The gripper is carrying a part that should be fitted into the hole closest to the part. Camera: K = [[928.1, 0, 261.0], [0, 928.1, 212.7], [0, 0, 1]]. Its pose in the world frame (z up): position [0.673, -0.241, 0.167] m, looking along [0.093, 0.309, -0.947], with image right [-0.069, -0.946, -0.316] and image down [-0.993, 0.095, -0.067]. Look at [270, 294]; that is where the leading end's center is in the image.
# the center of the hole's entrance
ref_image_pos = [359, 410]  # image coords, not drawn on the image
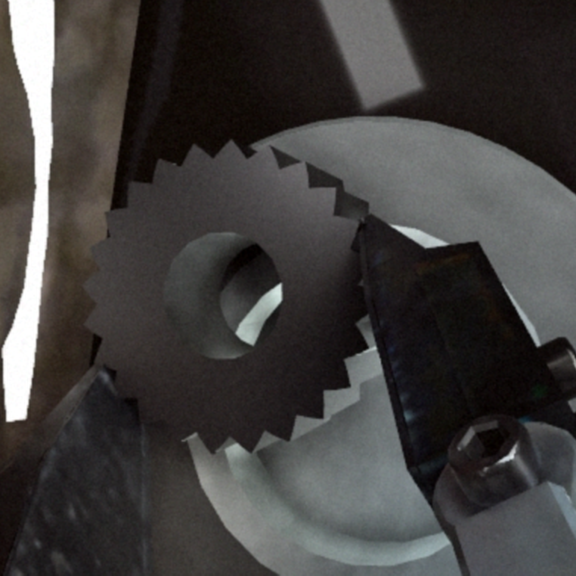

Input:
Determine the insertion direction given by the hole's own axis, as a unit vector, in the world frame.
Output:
[0.00, 0.00, -1.00]
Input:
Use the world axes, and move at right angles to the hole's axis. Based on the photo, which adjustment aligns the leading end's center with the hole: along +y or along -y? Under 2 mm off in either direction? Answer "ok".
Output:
-y
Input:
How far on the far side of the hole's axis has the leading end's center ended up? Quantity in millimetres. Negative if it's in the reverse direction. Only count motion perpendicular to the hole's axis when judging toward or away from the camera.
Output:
+7.3
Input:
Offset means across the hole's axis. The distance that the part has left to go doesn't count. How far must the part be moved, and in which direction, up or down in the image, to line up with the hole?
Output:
19.3 mm down
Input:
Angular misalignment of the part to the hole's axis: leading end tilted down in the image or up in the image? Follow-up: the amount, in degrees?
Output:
Down, 1°
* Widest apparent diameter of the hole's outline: 313 px
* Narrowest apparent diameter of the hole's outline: 294 px
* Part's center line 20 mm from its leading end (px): [223, 295]
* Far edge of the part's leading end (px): [151, 331]
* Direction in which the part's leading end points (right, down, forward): [0.31, 0.08, 0.95]
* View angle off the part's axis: 17°
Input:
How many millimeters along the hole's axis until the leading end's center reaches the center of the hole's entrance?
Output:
Unclear when looking along the axis: about 0 to 8 mm. A side view would settle it.
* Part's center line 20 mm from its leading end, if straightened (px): [221, 297]
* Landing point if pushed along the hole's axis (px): [275, 294]
